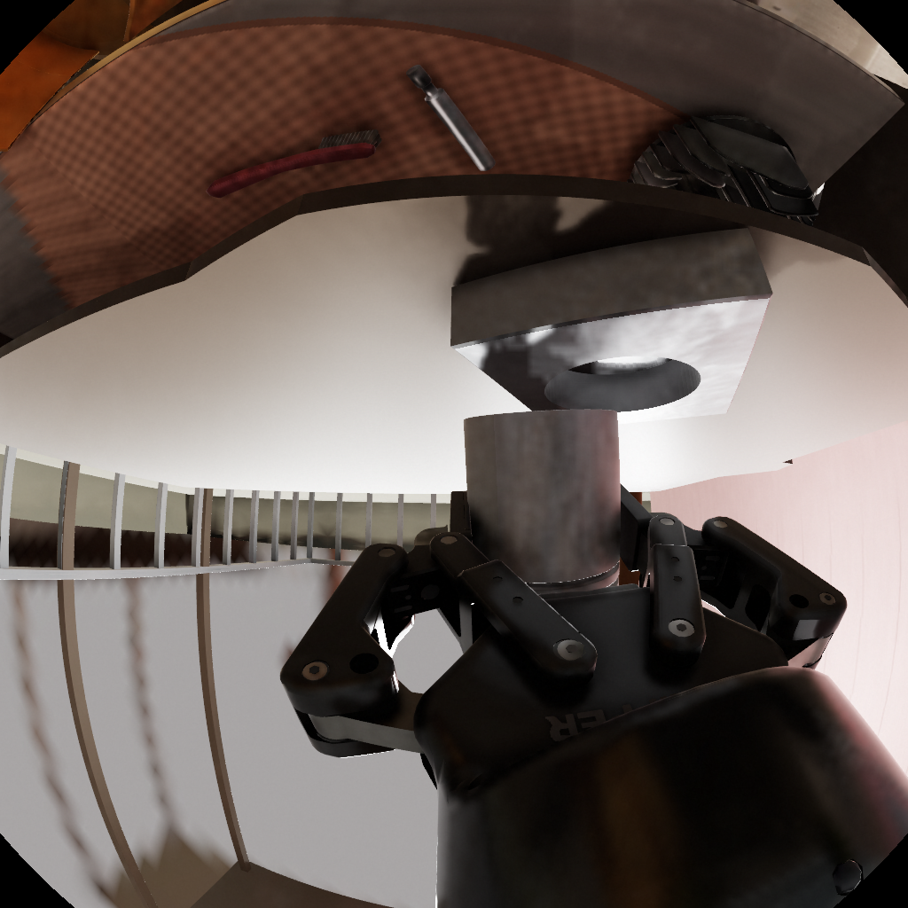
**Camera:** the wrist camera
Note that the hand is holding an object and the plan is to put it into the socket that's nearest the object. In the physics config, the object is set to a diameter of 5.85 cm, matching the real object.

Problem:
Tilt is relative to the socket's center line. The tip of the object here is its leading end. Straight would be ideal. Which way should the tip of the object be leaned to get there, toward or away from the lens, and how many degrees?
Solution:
Away from the lens, 13°

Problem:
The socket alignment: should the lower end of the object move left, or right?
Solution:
Right

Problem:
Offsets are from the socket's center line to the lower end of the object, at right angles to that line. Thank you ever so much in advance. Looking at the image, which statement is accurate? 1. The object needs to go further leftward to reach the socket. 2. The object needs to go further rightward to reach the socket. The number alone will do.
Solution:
2

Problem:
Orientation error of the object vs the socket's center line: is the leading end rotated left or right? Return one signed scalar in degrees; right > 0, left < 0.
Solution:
0

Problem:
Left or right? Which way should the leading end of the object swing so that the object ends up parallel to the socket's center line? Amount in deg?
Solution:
0°

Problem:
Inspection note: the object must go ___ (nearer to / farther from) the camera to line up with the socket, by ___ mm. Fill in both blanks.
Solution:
Nearer to, 1.9 mm

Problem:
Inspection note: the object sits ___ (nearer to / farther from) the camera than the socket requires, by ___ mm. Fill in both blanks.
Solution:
Farther from, 1.9 mm
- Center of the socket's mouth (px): [623, 389]
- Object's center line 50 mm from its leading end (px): [544, 545]
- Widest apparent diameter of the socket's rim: 157 px
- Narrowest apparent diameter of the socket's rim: 55 px
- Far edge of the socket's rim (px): [618, 412]
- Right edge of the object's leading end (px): [617, 411]
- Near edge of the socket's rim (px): [629, 356]
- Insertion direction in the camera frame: [0.01, -0.98, 0.19]
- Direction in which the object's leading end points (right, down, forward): [-0.05, -1.00, -0.03]
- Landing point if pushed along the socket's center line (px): [539, 396]
